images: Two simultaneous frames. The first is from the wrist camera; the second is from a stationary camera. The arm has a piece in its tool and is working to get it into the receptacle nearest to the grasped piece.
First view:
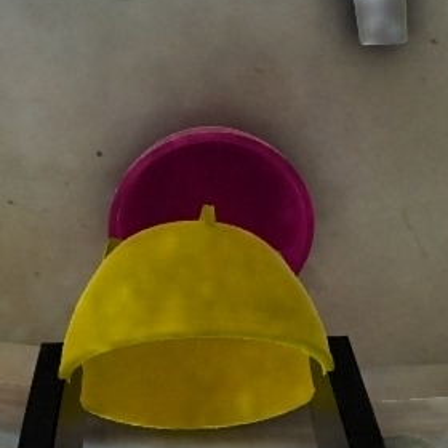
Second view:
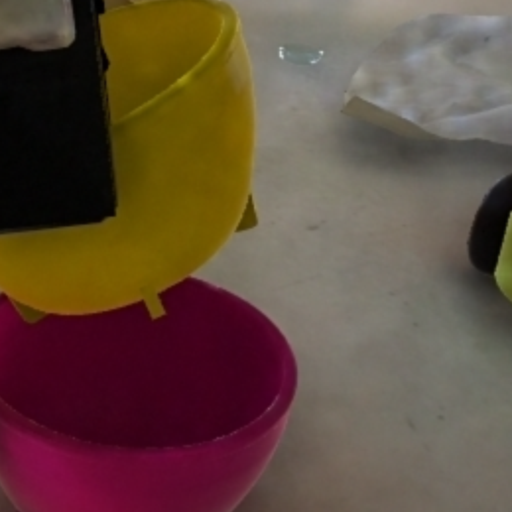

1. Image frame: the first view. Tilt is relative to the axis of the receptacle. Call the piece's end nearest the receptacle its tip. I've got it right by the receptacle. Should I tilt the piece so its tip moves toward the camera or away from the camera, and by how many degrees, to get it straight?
Tip away from the camera, 25°

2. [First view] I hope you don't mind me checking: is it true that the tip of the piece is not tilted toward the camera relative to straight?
No

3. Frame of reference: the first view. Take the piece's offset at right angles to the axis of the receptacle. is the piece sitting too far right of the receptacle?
no

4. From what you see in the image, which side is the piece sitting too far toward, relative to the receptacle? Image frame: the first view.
The left

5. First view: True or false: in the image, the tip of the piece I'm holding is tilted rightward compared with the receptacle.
True

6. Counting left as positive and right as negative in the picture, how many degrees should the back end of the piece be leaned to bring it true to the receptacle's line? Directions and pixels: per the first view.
-2°
